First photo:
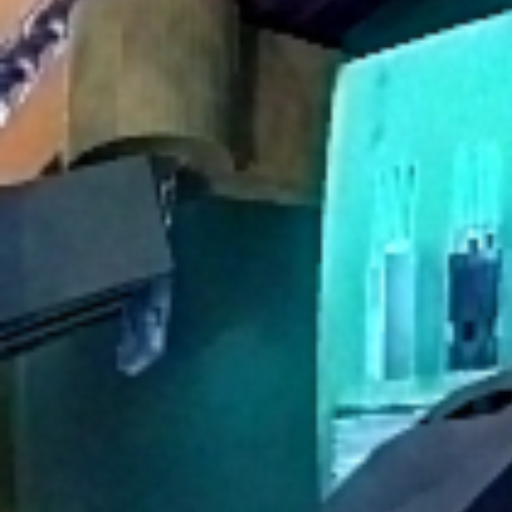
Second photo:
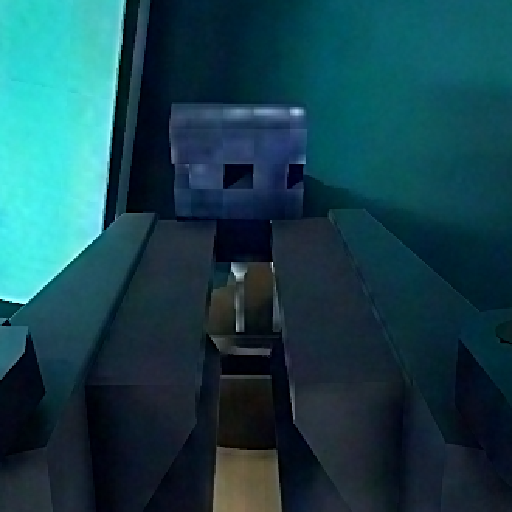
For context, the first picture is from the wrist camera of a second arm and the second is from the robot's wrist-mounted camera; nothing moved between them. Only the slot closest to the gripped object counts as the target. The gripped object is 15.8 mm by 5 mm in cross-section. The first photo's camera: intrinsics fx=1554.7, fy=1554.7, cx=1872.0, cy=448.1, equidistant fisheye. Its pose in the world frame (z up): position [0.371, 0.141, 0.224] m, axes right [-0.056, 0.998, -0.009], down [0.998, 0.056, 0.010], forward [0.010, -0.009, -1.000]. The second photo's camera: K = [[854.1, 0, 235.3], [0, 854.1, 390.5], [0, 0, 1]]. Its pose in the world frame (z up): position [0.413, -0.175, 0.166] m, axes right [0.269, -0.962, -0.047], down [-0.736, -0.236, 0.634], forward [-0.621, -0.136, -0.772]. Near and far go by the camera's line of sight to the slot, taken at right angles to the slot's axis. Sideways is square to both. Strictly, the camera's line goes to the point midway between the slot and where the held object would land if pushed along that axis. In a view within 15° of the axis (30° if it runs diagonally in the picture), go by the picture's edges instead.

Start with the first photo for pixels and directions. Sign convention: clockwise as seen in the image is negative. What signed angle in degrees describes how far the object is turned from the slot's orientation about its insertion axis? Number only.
2
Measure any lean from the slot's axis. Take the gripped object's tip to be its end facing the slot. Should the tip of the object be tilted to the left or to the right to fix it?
The tip should be tilted to the left.
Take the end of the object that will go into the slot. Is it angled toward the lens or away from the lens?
Away from the lens
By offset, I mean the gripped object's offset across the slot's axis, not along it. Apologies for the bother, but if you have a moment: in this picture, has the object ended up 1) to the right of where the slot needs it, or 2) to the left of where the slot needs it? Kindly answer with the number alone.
1
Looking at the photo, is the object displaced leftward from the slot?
No
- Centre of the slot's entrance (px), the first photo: [148, 173]
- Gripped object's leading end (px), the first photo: [165, 182]
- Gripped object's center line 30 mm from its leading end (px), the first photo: [143, 328]
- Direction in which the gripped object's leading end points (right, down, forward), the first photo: [-0.21, -0.96, 0.20]
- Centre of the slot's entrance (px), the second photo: [260, 356]
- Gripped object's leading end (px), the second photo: [239, 330]
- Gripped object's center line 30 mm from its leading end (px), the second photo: [238, 163]
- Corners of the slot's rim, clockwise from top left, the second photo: [196, 337], [327, 338], [328, 376], [190, 374]
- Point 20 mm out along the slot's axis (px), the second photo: [257, 236]
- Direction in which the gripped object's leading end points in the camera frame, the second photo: [0.01, 0.62, 0.78]
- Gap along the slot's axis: 2.7 mm
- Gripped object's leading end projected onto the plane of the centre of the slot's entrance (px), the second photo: [240, 344]
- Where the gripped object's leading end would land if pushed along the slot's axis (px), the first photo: [165, 169]
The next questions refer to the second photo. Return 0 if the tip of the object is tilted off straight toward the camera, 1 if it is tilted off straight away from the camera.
1
